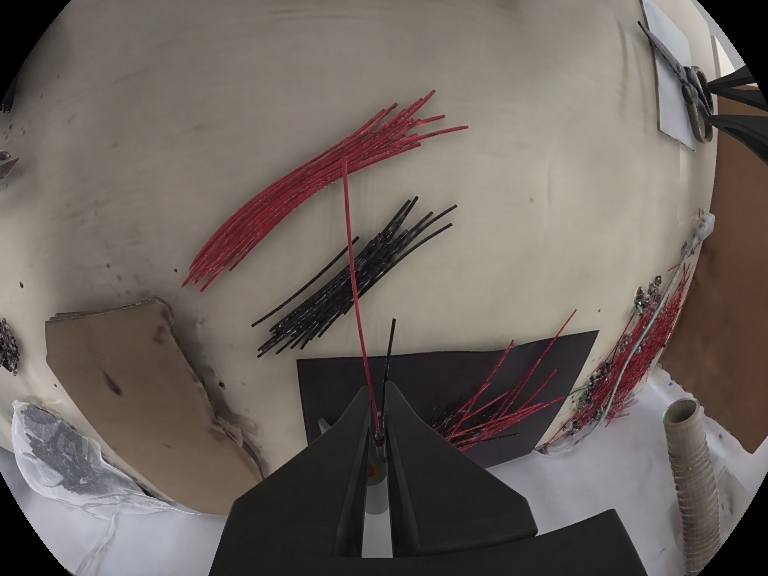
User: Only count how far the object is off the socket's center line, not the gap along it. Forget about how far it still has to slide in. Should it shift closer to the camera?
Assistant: Yes
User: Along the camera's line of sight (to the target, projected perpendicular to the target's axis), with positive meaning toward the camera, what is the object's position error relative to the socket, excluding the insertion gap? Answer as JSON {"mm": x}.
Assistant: {"mm": -7}
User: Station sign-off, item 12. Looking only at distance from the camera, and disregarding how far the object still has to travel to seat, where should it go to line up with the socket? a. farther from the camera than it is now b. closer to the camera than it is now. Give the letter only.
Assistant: b
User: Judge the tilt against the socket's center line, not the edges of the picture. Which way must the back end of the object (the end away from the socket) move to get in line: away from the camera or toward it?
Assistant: Toward it
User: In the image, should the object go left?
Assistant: Yes
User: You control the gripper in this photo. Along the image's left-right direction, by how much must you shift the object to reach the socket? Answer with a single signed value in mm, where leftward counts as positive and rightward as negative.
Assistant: +7 mm
